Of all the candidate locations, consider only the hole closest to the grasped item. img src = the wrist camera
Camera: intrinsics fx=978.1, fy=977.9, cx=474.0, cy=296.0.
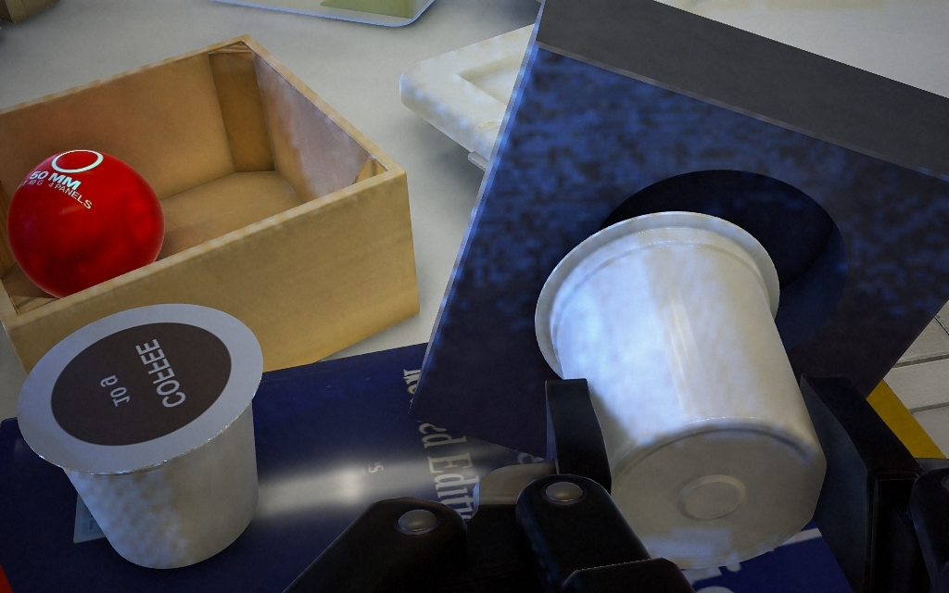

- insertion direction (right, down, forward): [0.16, -0.65, 0.74]
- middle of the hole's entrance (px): (712, 277)
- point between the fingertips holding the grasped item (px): (689, 423)
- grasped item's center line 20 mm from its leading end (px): (676, 384)
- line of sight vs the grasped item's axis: 42 degrees
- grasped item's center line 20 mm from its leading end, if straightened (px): (653, 386)
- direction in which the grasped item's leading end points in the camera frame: [-0.04, -0.63, 0.77]
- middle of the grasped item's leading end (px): (656, 313)
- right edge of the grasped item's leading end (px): (779, 297)
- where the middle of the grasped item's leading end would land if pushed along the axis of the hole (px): (656, 296)
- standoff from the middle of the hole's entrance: 5 mm
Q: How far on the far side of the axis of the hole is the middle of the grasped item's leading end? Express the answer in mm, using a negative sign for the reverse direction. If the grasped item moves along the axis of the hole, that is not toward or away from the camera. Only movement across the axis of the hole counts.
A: 5
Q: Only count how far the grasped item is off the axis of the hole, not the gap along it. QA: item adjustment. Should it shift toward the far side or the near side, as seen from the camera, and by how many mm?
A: Near side, 5 mm
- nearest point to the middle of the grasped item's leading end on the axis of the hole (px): (713, 294)
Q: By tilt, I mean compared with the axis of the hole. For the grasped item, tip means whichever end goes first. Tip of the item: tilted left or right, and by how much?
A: Left by 12°
